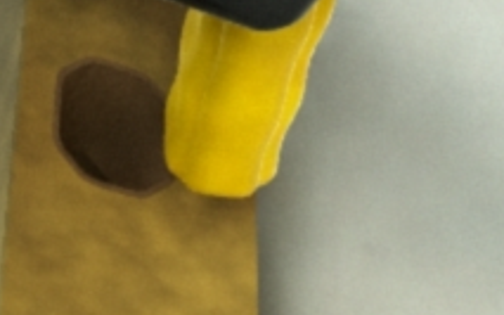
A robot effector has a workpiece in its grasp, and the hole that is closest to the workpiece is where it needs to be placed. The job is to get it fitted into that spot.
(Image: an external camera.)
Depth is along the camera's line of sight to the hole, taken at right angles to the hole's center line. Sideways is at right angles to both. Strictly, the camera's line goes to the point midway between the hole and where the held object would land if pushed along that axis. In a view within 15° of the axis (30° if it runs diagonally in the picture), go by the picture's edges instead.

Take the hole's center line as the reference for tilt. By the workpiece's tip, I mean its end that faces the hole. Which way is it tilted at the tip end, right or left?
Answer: right
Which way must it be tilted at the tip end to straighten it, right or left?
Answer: left
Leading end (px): (216, 152)
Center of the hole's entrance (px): (116, 126)
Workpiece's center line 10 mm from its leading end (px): (234, 87)
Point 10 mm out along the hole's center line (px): (162, 67)
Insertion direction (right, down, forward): [-0.52, 0.46, 0.72]
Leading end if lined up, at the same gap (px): (130, 108)
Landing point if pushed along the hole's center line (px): (201, 169)
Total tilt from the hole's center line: 18 degrees
